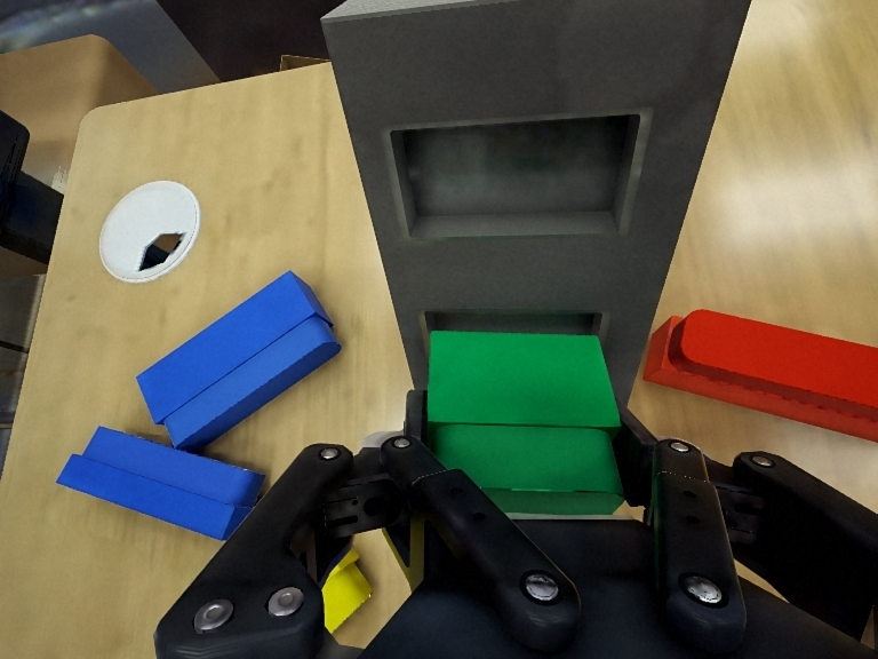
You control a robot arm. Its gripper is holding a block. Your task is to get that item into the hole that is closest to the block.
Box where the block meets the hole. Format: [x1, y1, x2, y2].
[390, 160, 680, 450]
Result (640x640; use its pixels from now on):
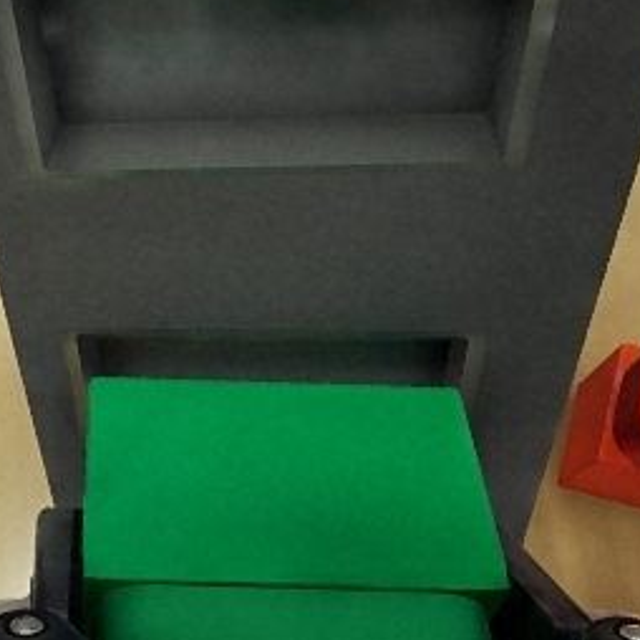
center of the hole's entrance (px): x=265, y=406
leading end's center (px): x=262, y=436
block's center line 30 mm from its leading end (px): x=276, y=586
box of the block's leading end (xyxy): [88, 375, 460, 489]
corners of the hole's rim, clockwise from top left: x=74, y=334, x=469, y=337, x=443, y=474, x=99, y=462
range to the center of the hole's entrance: 18.4 cm
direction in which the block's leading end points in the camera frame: [0.02, -0.76, 0.64]
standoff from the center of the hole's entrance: 7.1 mm
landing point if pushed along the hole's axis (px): x=263, y=407
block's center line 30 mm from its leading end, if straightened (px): x=256, y=577
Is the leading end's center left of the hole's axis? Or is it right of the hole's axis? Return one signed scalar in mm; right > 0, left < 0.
-0.4
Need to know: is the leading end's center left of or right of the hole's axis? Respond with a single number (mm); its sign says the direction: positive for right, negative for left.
-0.4
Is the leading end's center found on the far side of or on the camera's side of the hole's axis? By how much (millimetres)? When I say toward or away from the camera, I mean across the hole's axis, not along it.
far side, 0.3 mm
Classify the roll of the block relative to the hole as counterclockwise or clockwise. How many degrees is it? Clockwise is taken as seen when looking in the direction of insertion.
clockwise, 8°
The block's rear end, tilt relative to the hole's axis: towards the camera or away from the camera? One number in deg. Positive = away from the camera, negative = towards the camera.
5
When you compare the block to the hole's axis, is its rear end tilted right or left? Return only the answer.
right
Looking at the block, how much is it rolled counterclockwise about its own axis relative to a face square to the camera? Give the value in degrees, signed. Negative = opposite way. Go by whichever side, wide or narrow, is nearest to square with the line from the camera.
-11
